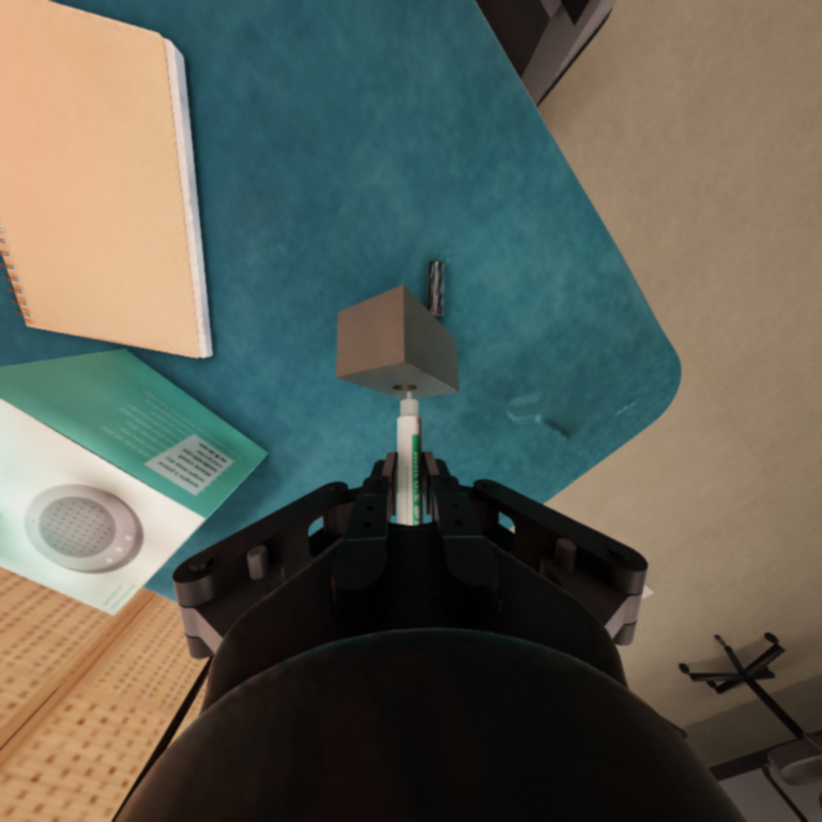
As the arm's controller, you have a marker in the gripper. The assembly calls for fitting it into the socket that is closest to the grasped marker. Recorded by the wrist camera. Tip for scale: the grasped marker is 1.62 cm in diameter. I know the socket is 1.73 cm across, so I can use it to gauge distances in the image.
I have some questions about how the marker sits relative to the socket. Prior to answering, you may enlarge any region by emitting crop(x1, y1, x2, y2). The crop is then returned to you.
crop(320, 340, 450, 470)
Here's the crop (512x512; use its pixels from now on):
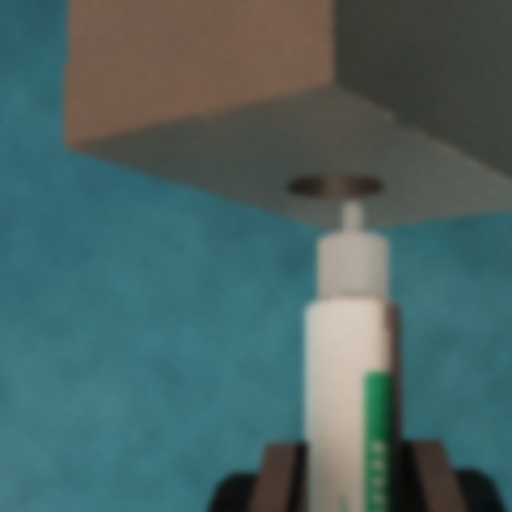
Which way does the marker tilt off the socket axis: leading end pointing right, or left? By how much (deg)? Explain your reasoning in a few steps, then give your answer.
Leading end at [352, 201]
50 mm back along its center line: [354, 491]
If it were straight, that would be at [356, 491]
The difference has a component of 1.9 px left
At about 6.02 px/mm, that's 1.9 / 6.02 = 0.3 mm
Its back end leans asin(0.3 / 50) = 0° that way
Answer: 0°
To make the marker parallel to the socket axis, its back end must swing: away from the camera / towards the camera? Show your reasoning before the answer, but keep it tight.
If it were straight, the marker would be seen about 76° from end-on
It's seen about 71° from end-on
Its back end leans 76 - 71 = 5° towards the camera, so its leading end points away from the camera
Answer: Away
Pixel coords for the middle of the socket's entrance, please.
[335, 187]
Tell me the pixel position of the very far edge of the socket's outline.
[336, 198]
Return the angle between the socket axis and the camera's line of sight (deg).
76
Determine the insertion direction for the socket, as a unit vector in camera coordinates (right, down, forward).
[-0.02, -0.99, 0.16]
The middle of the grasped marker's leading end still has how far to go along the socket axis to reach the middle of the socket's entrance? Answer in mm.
3.2 mm
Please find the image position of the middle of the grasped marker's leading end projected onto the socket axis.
[335, 204]
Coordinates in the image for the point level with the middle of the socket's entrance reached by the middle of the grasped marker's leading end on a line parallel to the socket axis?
[351, 183]
